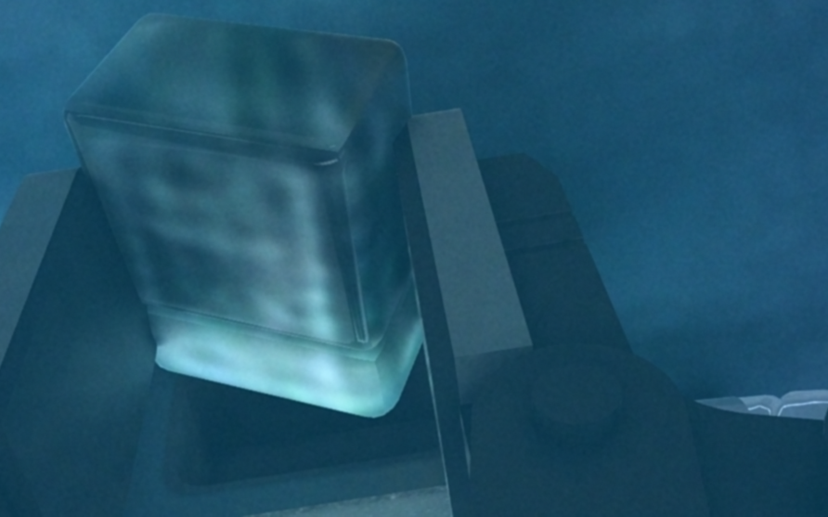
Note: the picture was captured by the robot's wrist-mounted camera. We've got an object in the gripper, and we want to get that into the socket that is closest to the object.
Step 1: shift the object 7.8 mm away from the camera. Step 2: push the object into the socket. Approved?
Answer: Not yet. Tilt the object's tail end 12° away from the camera, pivoting on its leading end. Turn it 26° counterclockwise, as seen from its tail end. Then make that move, and guide it straight in.
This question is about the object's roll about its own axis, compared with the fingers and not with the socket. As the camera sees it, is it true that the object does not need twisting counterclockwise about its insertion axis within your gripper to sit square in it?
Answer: No
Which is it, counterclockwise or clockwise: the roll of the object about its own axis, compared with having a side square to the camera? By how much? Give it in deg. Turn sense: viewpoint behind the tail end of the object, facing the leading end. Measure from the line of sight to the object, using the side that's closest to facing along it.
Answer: 33° clockwise
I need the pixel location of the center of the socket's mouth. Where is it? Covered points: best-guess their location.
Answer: (311, 406)
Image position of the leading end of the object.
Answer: (296, 343)
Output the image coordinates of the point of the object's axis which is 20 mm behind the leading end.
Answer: (263, 208)
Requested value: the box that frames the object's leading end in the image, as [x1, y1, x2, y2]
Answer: [152, 269, 438, 430]
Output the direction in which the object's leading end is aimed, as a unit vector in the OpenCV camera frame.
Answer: [0.10, 0.72, 0.68]
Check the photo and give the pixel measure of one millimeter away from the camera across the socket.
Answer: 5.4
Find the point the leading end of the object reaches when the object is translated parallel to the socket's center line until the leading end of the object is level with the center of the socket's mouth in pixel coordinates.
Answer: (320, 449)
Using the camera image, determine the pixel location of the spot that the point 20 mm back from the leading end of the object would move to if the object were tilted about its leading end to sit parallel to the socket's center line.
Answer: (261, 184)
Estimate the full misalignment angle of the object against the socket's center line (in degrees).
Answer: 12
